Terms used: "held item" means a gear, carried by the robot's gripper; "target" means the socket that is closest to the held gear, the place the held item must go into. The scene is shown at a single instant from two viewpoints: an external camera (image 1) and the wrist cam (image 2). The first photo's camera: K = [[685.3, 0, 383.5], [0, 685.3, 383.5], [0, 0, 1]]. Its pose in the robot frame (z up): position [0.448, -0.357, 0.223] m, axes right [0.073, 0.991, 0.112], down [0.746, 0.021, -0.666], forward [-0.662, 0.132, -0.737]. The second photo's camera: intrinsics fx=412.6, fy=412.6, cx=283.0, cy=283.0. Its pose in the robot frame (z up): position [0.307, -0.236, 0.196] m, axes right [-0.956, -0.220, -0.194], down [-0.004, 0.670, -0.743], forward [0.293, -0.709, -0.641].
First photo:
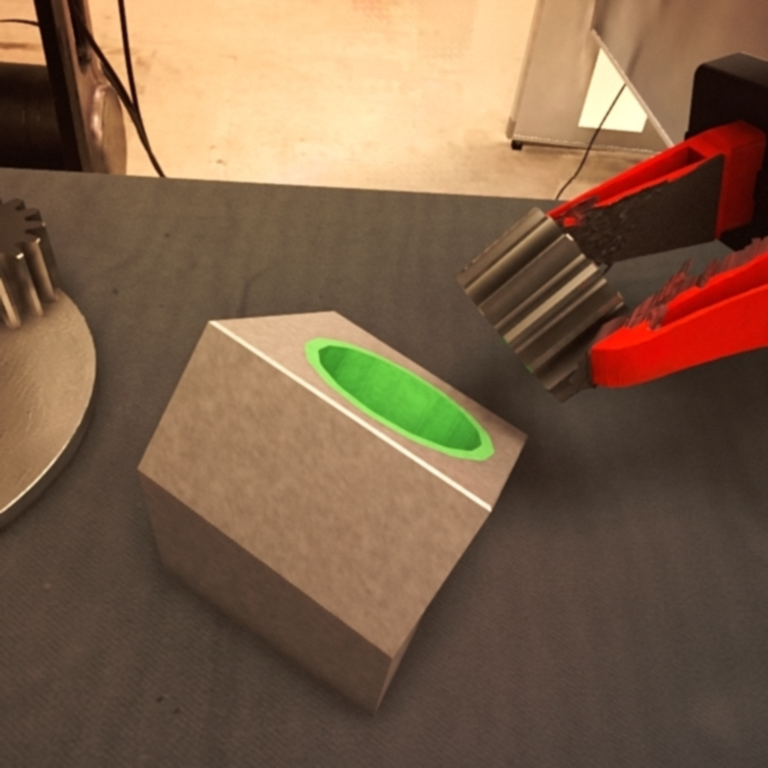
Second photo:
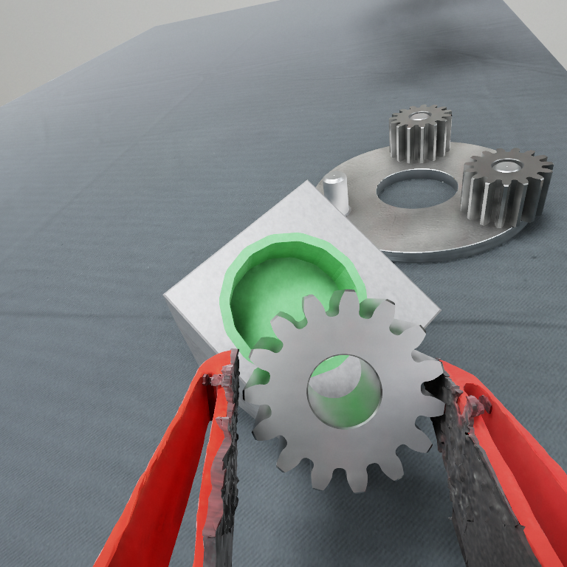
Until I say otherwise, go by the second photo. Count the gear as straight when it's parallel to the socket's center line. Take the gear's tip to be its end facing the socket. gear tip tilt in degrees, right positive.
9
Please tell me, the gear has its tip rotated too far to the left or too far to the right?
Too far to the right.
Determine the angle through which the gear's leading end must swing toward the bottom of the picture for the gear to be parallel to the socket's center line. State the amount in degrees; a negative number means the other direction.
+16
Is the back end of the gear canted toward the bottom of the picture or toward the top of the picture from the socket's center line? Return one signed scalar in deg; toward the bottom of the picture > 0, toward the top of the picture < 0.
+16
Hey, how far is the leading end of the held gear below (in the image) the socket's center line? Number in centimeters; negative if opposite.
+2.50
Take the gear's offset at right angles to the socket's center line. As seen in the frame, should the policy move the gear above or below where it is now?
Above
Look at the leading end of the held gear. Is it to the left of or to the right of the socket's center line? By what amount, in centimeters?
0.62 cm right
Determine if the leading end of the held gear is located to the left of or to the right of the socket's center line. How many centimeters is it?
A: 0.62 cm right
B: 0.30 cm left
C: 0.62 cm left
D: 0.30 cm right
A
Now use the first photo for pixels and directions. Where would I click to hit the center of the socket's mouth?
x=401, y=395
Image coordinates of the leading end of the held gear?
x=508, y=339
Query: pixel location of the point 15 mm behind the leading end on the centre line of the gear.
x=555, y=301
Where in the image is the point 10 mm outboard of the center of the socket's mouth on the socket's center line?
x=422, y=359
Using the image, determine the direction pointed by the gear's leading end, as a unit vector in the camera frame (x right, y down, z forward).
[-0.74, 0.63, 0.23]
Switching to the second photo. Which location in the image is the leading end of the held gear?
x=333, y=369
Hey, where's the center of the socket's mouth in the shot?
x=295, y=301
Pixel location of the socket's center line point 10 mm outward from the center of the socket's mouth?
x=301, y=292
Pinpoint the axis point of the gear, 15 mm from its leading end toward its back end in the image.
x=338, y=381
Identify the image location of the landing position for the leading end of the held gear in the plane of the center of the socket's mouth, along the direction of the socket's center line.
x=315, y=377
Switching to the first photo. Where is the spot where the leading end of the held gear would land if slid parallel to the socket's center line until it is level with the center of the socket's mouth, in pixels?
x=465, y=409
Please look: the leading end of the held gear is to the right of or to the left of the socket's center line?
Right
